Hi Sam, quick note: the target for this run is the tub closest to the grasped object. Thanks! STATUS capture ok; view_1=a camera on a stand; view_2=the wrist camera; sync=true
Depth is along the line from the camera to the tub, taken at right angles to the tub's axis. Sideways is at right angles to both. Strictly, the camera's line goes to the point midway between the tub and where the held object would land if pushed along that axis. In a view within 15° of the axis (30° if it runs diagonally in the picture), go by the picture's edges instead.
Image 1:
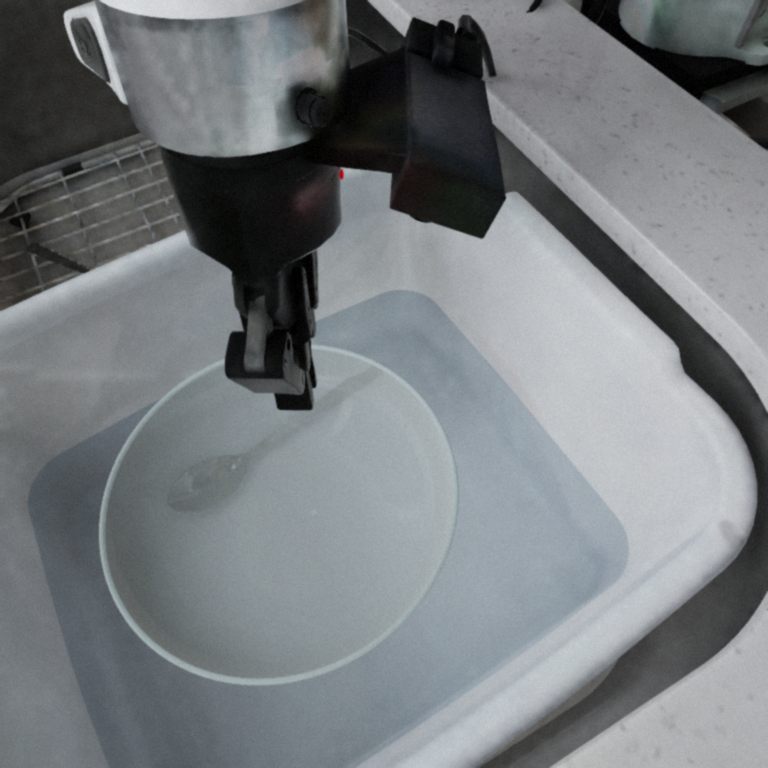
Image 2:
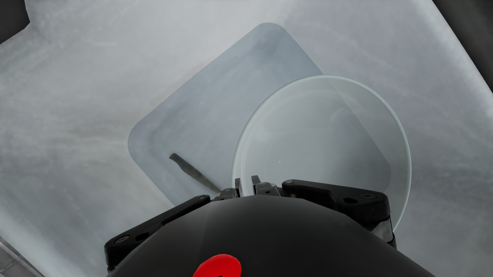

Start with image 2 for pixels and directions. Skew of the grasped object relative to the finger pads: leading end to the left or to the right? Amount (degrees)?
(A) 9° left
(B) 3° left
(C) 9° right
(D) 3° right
A
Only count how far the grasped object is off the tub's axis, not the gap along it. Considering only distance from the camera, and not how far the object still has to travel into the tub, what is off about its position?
It is too far from the camera
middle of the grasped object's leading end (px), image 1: [301, 533]
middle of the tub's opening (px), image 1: [311, 510]
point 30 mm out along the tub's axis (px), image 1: [303, 490]
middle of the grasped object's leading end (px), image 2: [296, 163]
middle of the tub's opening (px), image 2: [283, 162]
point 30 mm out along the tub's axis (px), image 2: [294, 166]
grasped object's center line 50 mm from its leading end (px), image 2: [320, 171]
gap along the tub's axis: 3 mm
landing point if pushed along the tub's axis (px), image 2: [295, 163]
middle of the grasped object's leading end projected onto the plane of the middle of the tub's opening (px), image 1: [302, 535]
